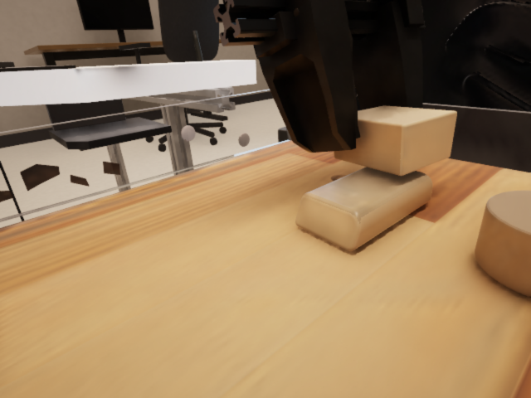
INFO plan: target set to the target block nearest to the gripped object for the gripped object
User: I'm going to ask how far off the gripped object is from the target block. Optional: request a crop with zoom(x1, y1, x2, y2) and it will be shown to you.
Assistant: zoom(290, 40, 520, 270)
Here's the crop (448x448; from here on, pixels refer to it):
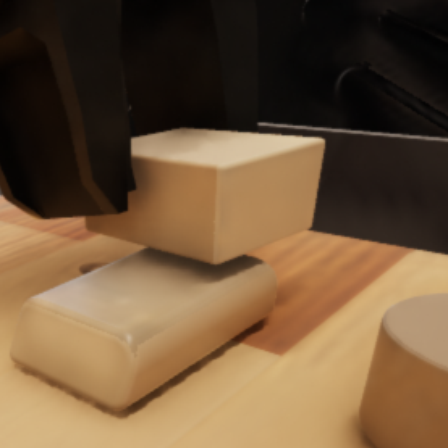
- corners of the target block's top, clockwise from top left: (21, 296), (166, 234), (274, 259), (132, 338)
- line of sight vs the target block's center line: 68°
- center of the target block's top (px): (152, 277)

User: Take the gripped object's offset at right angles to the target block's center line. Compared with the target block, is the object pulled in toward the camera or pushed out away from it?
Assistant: Pushed out

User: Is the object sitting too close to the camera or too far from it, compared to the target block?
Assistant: Too far

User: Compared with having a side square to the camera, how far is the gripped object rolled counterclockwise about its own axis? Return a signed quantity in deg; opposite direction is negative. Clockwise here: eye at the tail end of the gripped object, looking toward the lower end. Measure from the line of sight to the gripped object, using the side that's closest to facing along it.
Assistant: -35
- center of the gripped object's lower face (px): (193, 230)
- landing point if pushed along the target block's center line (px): (192, 241)
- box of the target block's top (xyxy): [21, 234, 274, 338]
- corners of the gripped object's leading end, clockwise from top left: (83, 231), (176, 203), (312, 229), (216, 266)

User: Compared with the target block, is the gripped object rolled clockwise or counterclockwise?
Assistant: clockwise
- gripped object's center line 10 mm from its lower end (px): (197, 177)

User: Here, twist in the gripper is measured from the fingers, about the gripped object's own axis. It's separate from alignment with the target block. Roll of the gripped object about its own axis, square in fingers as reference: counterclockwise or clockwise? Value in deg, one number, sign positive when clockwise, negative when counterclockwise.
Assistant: 6
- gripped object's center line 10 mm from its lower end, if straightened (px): (198, 177)
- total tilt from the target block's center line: 1°
